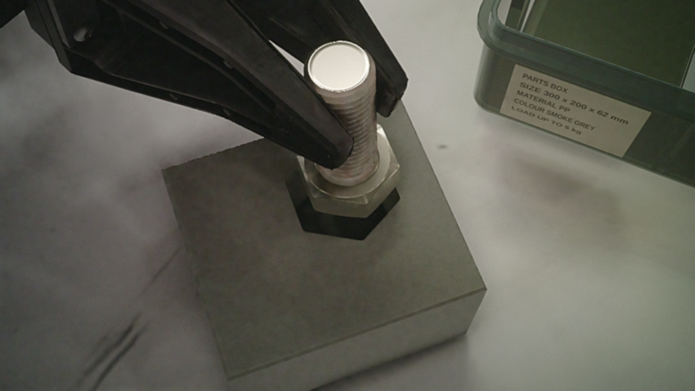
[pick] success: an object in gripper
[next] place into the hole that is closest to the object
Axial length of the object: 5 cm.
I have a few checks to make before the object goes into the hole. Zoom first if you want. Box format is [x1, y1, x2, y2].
[200, 0, 500, 300]
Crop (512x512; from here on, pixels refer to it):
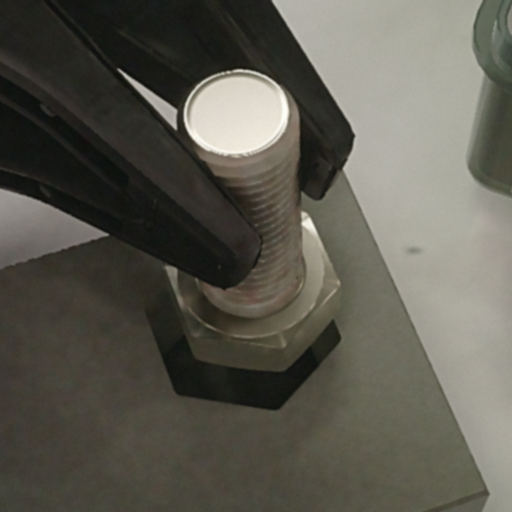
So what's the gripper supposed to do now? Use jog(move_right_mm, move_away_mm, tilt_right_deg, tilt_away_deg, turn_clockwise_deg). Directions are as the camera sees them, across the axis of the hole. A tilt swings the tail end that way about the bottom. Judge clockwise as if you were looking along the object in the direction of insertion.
jog(-1.6, -1.9, 3, -2, 0)
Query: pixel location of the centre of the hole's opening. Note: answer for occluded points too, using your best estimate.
[242, 323]
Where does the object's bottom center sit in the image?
[253, 301]
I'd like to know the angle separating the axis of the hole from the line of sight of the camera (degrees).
25°
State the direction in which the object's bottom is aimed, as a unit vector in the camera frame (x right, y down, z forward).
[0.04, 0.44, 0.89]
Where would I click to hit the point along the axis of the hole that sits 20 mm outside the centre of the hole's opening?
[244, 264]
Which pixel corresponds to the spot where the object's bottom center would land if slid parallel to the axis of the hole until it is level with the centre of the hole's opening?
[252, 313]
